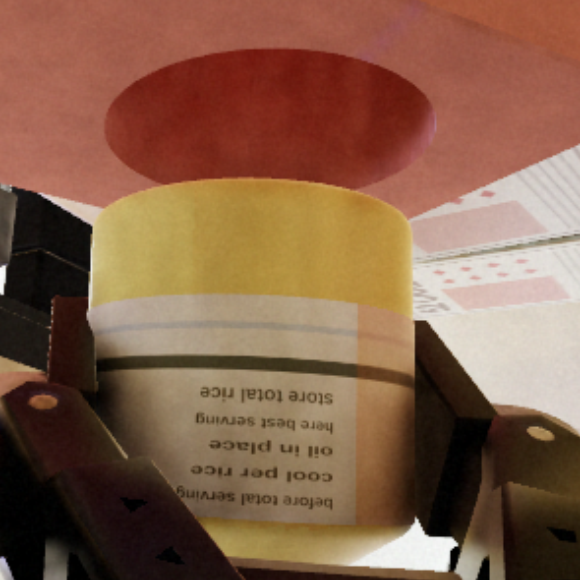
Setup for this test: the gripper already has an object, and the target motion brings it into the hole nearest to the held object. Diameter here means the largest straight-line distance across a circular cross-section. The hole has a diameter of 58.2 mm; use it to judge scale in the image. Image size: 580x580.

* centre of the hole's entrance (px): (264, 137)
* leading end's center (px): (247, 218)
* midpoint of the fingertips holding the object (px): (231, 350)
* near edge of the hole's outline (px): (268, 47)
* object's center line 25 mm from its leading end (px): (243, 358)
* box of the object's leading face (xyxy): [100, 171, 403, 252]
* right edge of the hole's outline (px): (435, 136)
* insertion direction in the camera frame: [0.09, -0.96, 0.27]
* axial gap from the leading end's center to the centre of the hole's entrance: 15.3 mm
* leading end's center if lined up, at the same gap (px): (261, 216)
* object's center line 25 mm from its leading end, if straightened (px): (242, 354)
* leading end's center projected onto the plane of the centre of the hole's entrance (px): (250, 140)

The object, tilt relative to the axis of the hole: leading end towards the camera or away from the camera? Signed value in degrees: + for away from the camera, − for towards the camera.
-7

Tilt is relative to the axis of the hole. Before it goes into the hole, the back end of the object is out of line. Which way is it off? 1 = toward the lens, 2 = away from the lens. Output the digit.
2
